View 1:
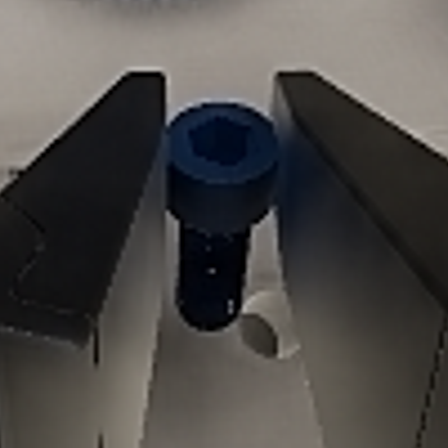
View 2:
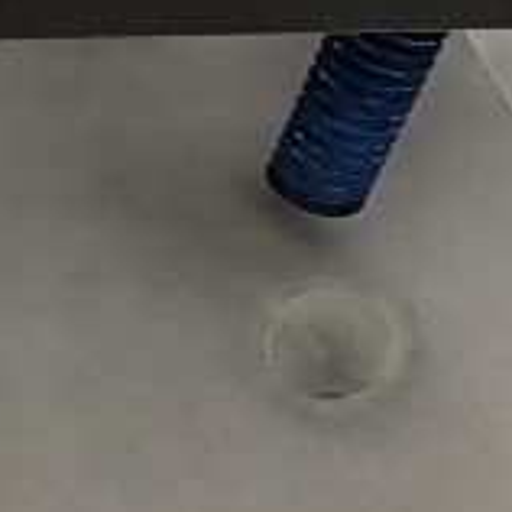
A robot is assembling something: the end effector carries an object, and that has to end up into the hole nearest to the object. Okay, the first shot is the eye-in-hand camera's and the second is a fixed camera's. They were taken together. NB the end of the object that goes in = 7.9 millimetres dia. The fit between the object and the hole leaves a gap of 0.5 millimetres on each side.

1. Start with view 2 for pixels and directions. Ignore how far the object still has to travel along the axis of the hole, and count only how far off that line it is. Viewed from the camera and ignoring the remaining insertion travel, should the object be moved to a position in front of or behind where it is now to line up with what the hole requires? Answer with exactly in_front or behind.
in_front
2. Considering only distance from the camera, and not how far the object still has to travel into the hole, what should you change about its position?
Move it closer to the camera
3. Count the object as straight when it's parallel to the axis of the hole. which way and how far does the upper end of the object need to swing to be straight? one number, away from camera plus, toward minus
-13°
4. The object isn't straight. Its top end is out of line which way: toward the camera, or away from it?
away
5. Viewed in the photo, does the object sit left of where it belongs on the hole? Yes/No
Yes
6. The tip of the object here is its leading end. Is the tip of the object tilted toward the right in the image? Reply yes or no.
no
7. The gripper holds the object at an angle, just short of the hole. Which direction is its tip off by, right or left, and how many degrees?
Left, 22 degrees
